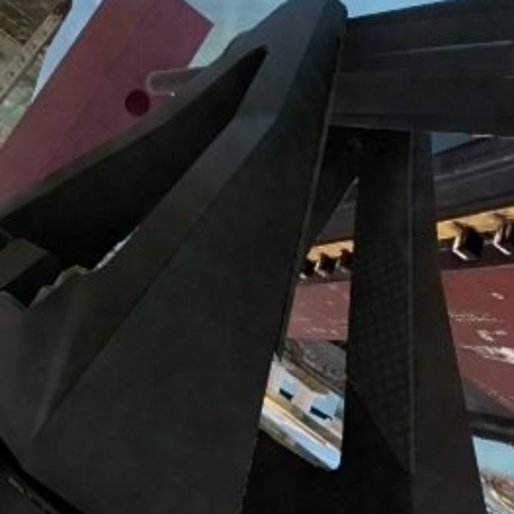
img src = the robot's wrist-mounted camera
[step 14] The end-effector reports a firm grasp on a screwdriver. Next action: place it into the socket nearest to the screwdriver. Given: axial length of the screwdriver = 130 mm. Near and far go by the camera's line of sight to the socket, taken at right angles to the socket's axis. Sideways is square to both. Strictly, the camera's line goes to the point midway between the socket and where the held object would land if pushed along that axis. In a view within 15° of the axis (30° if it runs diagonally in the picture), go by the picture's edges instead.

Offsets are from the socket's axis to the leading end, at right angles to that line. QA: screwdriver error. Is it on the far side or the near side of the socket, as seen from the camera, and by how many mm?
Near side, 6.6 mm
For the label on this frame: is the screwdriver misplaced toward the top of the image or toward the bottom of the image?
Top
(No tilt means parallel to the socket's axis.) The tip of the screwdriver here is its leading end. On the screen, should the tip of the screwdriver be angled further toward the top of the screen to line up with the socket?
Yes
